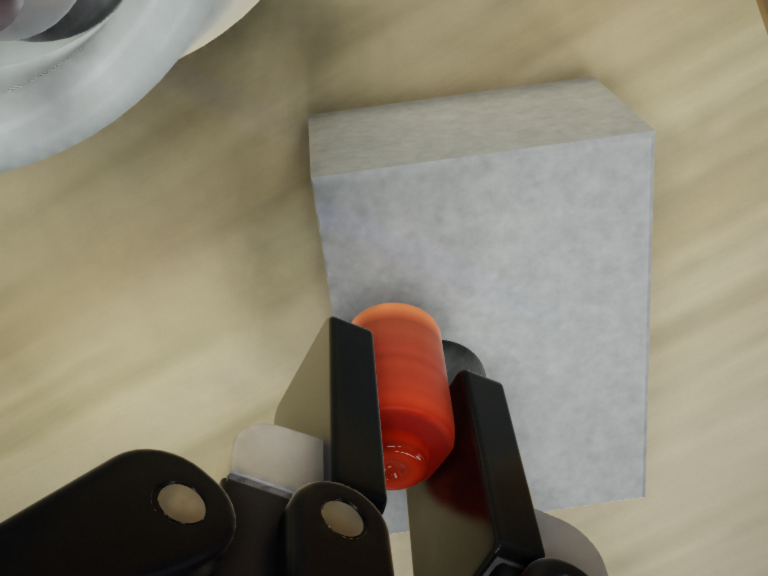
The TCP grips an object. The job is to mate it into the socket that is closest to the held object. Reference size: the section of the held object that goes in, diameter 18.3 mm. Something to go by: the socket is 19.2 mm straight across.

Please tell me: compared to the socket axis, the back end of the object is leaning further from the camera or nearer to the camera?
Further
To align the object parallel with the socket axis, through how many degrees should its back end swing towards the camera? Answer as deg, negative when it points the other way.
12
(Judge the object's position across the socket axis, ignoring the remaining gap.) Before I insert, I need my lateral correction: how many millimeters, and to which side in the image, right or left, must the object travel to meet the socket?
5 mm, right
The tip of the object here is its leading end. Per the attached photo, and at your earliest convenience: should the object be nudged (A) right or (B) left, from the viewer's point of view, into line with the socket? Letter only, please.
A
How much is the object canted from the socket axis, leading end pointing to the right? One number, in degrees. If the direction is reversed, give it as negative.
8
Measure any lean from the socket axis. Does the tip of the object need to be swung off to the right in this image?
No.
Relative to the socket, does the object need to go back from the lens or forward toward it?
Back from the lens, 13 mm.
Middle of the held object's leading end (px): [394, 336]
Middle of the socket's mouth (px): [432, 386]
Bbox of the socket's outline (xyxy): [378, 339, 486, 431]
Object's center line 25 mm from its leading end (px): [391, 453]
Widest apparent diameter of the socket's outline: 109 px
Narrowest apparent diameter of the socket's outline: 90 px
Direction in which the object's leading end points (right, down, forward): [0.02, -0.65, 0.76]
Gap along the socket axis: 2 mm
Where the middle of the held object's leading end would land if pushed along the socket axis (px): [392, 329]
